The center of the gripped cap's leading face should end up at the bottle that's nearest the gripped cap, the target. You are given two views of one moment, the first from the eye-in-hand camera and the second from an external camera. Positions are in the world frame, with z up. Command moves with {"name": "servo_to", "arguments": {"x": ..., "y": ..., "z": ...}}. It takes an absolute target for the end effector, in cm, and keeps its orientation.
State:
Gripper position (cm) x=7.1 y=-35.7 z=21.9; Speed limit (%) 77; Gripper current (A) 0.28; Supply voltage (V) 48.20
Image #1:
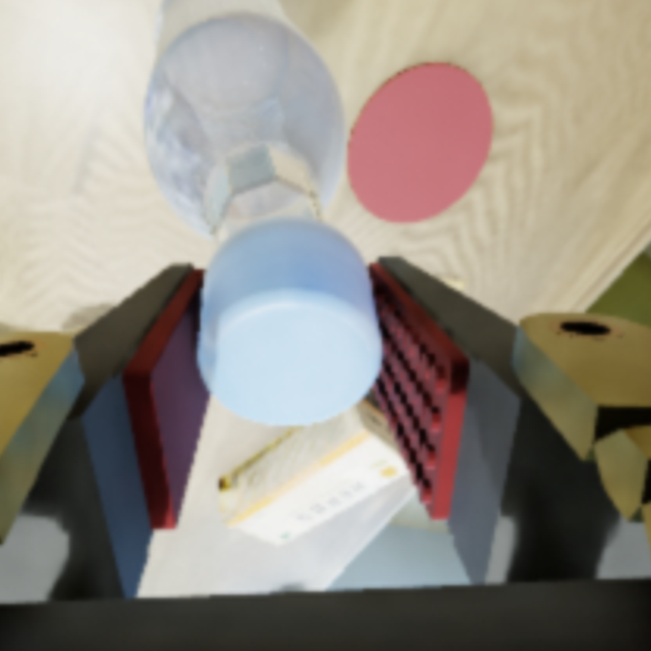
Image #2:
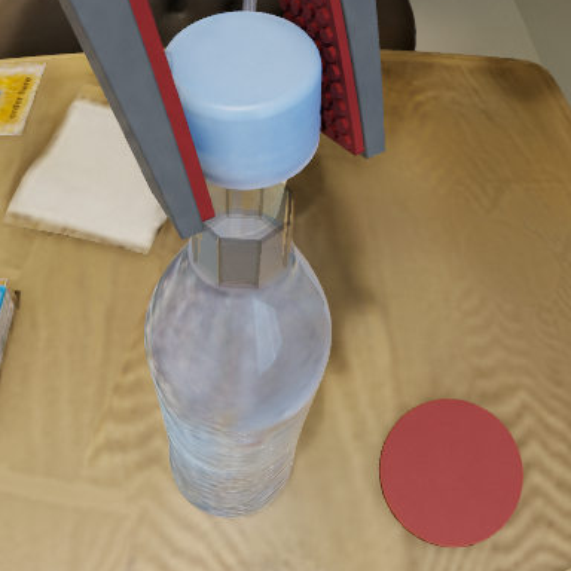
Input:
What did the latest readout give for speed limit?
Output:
77%
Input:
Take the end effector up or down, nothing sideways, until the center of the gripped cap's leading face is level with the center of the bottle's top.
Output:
{"name": "servo_to", "arguments": {"x": 7.1, "y": -35.7, "z": 19.6}}
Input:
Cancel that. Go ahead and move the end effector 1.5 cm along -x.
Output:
{"name": "servo_to", "arguments": {"x": 5.6, "y": -35.7, "z": 21.9}}
